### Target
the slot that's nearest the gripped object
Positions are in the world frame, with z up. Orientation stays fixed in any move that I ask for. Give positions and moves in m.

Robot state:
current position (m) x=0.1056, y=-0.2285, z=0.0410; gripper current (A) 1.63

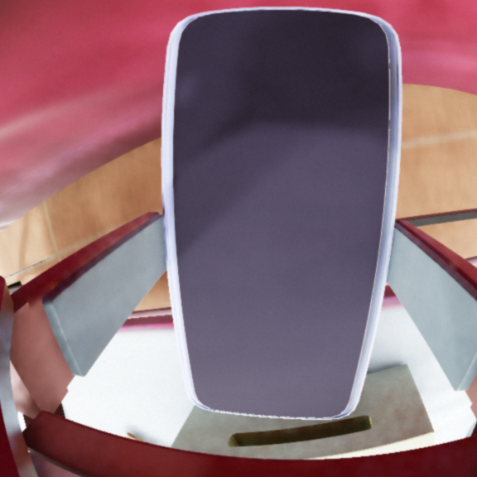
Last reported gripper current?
1.63 A
